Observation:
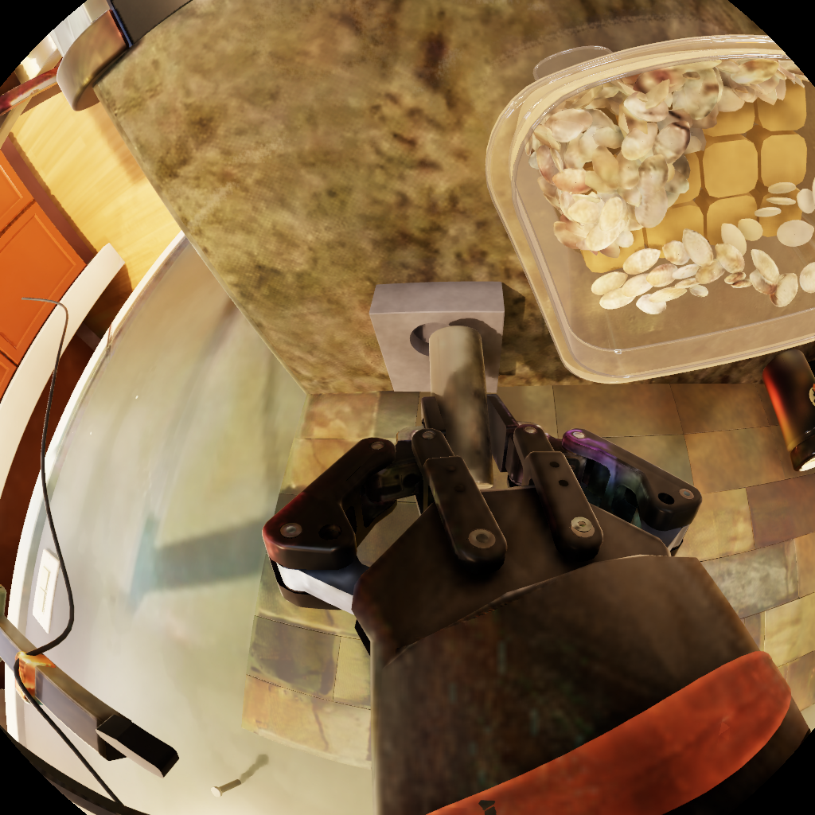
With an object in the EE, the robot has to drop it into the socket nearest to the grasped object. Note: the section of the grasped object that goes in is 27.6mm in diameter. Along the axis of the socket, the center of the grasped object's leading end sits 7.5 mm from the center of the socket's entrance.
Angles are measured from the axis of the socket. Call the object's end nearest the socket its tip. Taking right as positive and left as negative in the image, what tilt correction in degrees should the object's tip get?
6°
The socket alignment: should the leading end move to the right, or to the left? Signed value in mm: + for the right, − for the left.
-10
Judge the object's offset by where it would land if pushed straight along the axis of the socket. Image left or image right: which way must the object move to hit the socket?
Image left
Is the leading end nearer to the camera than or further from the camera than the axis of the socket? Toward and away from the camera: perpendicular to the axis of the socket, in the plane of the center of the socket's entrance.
nearer
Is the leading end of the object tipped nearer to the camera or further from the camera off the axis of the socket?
nearer
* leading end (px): [454, 338]
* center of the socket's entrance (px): [436, 340]
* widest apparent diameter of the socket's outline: 53 px
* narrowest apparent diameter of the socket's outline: 34 px
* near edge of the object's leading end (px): [456, 324]
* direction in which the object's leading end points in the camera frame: [-0.01, -0.94, 0.34]
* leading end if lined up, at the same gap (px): [435, 351]
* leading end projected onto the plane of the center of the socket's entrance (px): [455, 328]
